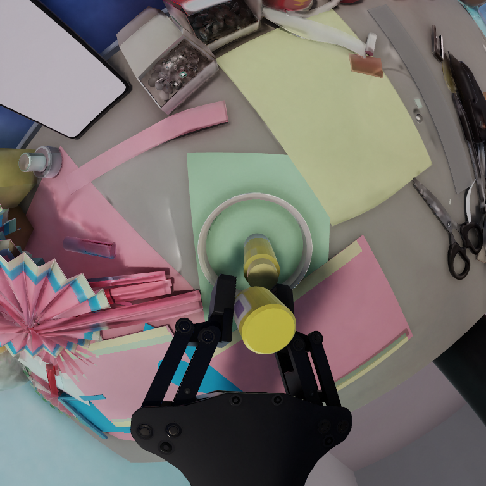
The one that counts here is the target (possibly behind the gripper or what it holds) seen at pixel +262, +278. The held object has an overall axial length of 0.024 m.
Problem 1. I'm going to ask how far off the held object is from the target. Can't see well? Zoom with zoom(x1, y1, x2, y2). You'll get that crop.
zoom(180, 250, 310, 380)
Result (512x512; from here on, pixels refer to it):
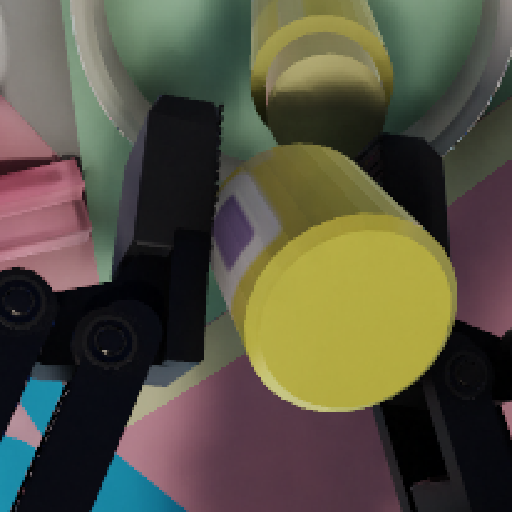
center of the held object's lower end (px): (294, 230)
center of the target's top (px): (326, 111)
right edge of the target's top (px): (387, 103)
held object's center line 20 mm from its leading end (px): (345, 304)
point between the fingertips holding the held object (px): (283, 123)
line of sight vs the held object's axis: 26°
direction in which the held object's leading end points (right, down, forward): [-0.20, -0.10, 0.97]

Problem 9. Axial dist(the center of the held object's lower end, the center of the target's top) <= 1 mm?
no
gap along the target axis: 22.2 mm
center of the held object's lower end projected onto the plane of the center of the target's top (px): (288, 148)

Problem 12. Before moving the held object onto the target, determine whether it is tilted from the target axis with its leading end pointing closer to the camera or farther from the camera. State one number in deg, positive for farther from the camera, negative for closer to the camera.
7

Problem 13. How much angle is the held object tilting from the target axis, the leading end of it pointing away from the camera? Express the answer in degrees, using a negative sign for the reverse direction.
7

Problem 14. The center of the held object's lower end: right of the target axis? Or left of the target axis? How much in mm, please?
left, 5.7 mm

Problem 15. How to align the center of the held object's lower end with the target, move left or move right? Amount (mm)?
right, 5.7 mm

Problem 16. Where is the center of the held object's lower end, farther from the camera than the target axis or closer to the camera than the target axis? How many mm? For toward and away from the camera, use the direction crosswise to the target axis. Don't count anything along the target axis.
farther, 4.7 mm

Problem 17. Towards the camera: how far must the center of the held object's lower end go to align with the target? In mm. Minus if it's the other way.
4.7

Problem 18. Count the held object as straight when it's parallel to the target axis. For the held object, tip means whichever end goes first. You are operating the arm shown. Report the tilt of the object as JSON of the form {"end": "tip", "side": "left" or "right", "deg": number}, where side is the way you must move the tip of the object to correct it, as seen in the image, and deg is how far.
{"end": "tip", "side": "right", "deg": 13}

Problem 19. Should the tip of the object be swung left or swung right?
It should be swung right.
